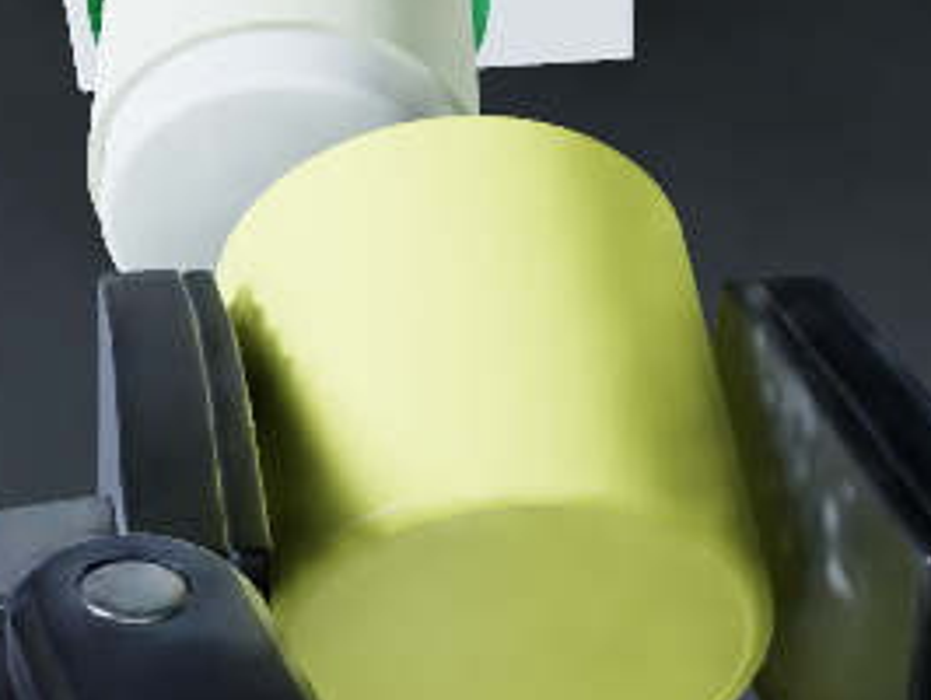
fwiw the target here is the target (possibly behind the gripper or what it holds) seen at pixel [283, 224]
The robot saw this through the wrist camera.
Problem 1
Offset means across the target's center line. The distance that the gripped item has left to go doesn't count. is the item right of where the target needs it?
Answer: yes

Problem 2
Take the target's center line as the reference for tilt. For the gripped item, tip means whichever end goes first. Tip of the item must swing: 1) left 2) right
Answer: 2

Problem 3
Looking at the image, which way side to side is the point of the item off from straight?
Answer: Left

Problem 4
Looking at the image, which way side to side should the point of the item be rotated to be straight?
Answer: Right

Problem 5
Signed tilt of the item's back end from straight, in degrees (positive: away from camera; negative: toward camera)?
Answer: +5°

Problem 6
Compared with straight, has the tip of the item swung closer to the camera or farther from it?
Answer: closer
